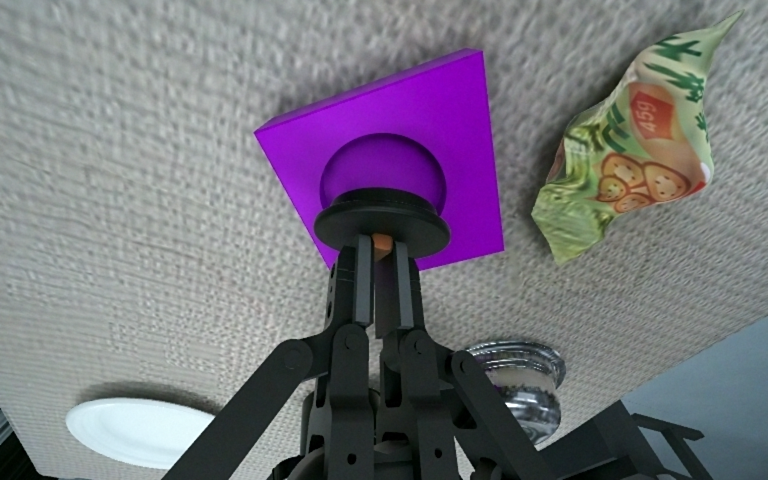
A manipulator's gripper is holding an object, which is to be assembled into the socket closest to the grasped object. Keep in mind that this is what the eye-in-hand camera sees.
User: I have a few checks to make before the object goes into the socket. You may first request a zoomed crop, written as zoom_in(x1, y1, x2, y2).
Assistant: zoom_in(280, 90, 510, 320)
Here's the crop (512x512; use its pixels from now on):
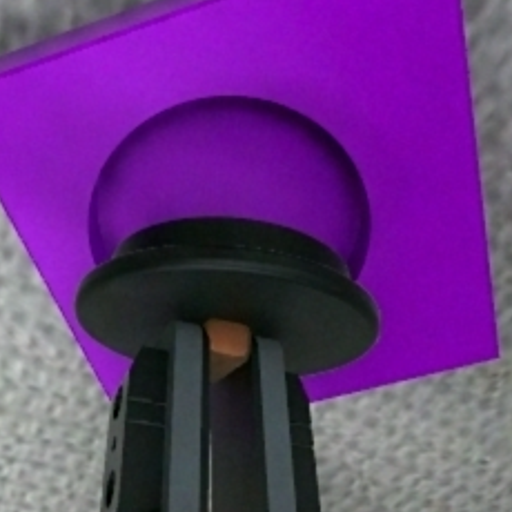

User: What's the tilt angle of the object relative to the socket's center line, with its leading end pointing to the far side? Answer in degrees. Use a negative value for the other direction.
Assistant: -34

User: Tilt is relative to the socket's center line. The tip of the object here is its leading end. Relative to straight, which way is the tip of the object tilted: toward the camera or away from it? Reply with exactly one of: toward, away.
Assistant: toward

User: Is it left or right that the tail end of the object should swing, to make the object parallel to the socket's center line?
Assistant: right

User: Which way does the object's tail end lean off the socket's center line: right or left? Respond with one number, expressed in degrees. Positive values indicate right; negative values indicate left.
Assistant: -4

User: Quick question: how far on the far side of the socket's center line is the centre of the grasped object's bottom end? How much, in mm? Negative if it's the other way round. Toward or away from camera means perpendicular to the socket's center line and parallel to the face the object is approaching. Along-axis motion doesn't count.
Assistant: 1

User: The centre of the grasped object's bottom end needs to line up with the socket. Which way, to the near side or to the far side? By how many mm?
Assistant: near side, 1 mm
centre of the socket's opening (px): (229, 239)
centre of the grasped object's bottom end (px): (230, 277)
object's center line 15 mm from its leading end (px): (224, 347)
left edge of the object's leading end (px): (113, 270)
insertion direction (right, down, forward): [0.00, -0.57, 0.82]
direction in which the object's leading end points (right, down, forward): [0.07, -0.93, 0.36]
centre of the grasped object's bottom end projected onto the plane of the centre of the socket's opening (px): (230, 243)
